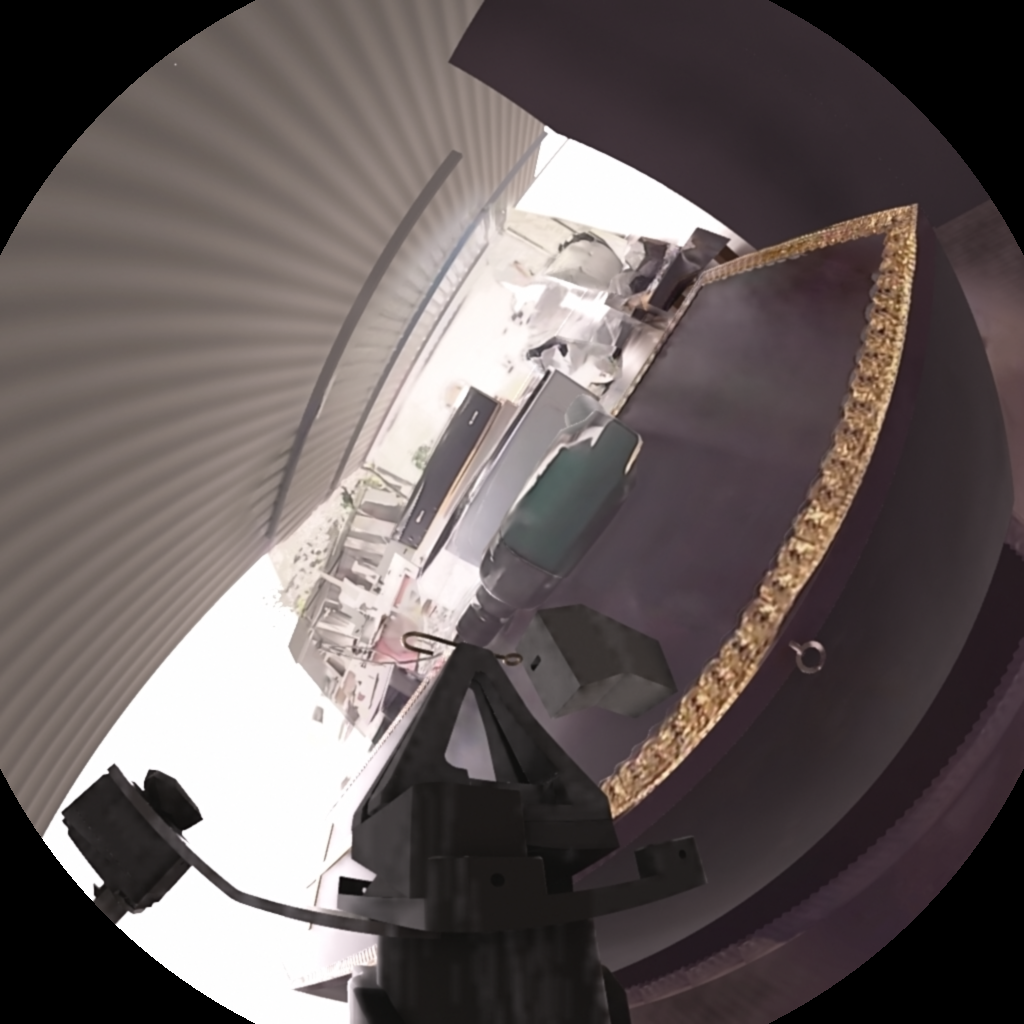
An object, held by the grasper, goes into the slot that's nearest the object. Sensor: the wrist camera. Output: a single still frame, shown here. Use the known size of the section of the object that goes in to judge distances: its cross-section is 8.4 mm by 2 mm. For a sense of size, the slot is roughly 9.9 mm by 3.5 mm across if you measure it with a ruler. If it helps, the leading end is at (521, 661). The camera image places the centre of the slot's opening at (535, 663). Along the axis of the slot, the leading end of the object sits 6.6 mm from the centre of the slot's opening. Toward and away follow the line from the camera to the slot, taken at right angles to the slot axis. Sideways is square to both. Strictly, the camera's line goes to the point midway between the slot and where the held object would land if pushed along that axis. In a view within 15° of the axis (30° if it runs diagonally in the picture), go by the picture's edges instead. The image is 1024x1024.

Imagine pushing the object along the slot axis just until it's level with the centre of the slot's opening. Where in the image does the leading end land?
(534, 658)
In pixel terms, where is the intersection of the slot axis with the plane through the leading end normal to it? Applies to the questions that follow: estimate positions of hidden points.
(522, 665)
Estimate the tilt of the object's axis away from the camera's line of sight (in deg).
63
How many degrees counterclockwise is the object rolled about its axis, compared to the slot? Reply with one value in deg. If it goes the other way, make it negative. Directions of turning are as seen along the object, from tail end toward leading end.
-1
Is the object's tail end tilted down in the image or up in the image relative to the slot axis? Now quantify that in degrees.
21° up
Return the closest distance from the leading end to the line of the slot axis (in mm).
1.9
